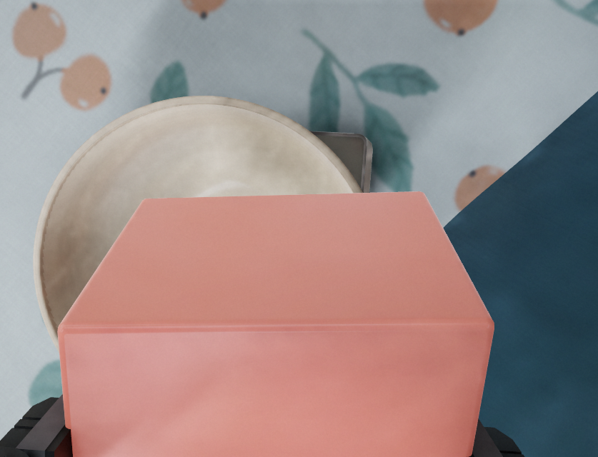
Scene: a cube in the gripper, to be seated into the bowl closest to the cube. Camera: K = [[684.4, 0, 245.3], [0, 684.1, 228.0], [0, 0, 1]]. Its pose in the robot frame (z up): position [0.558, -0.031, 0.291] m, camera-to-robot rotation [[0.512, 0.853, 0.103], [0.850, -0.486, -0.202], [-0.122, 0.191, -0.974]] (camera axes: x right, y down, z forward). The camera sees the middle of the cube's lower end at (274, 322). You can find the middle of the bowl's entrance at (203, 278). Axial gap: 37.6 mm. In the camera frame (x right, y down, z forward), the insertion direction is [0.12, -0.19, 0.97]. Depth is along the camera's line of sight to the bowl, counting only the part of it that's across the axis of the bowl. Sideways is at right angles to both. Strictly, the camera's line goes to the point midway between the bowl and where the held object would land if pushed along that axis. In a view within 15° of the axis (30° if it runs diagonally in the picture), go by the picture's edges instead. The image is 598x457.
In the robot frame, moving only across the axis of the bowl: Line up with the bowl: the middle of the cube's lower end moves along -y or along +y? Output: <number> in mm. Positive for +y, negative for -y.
-22
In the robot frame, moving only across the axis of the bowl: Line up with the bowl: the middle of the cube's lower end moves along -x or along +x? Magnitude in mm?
-x, 15 mm
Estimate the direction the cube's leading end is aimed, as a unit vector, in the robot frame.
[-0.17, 0.05, -0.98]
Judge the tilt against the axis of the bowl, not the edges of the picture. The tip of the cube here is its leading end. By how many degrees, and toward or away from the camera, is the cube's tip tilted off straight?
8 degrees, toward the camera.
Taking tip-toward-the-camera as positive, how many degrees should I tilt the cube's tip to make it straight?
-8 degrees
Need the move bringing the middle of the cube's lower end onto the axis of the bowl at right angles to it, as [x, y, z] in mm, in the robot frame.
[-14.8, -22.0, 0.0]
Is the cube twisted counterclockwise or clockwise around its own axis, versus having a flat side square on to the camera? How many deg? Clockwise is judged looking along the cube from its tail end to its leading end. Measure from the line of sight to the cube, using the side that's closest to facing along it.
Counterclockwise, 1°
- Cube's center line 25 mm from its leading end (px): (271, 373)
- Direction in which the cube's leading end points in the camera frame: [0.07, -0.36, 0.93]
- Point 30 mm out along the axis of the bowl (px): (184, 305)
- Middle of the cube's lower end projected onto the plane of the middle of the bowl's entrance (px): (284, 284)
